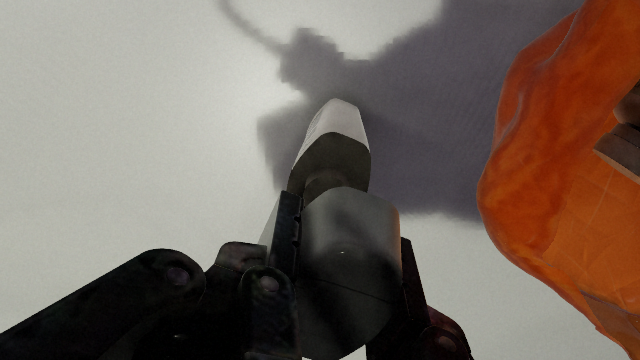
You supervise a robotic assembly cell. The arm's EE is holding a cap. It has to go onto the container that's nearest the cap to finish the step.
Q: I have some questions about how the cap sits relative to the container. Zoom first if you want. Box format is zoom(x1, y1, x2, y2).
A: zoom(190, 90, 460, 360)
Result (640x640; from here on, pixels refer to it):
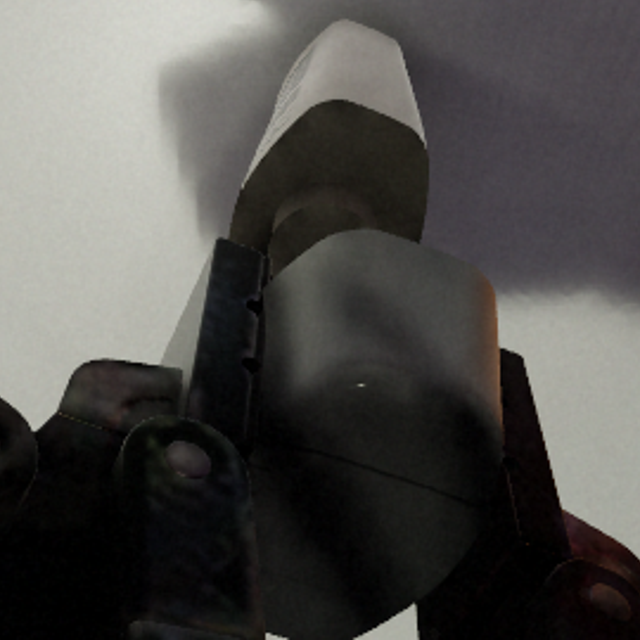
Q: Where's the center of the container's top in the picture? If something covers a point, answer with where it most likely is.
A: x=323, y=258
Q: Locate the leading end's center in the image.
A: x=347, y=376
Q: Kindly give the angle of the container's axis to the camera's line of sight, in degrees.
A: 20.6°
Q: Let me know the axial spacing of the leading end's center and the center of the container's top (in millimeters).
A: 42.2 mm
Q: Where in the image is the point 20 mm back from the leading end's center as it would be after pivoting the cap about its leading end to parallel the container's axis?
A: x=346, y=460
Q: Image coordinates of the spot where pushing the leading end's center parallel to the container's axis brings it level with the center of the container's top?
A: x=349, y=257
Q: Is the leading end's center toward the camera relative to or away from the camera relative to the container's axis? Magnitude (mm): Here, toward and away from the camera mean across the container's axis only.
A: toward, 0.4 mm
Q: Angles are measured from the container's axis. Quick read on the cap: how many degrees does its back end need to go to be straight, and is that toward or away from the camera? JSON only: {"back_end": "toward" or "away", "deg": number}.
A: {"back_end": "toward", "deg": 18.5}
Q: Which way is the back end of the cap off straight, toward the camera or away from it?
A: Away from the camera, by 18.5°.
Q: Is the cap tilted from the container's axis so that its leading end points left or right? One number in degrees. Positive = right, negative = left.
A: 1.3
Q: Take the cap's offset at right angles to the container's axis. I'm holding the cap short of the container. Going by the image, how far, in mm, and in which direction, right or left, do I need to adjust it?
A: 4.1 mm, left
